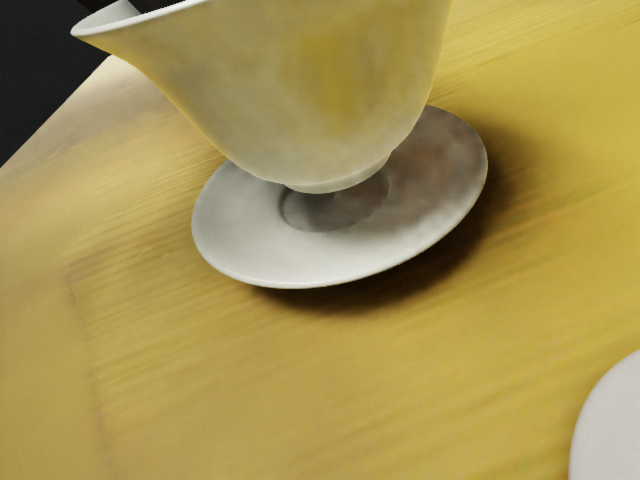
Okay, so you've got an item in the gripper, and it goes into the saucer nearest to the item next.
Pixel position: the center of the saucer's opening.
[327, 168]
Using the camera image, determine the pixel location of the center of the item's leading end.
[333, 156]
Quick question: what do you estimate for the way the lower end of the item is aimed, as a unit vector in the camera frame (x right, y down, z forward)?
[0.26, 0.67, 0.69]
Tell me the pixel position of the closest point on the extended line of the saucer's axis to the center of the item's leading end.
[325, 161]
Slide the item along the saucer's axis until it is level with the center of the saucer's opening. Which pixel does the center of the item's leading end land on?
[335, 163]
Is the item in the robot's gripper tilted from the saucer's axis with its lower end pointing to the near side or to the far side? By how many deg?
1° to the far side
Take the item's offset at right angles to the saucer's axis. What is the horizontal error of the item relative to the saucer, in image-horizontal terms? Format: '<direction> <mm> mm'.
right 3.0 mm
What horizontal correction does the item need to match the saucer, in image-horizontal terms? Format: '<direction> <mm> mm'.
left 3.0 mm
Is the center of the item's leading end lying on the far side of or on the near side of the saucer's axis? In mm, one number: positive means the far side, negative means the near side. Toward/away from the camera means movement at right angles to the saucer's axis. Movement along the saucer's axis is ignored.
1.4
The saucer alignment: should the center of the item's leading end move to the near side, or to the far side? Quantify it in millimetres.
1.4 mm to the near side
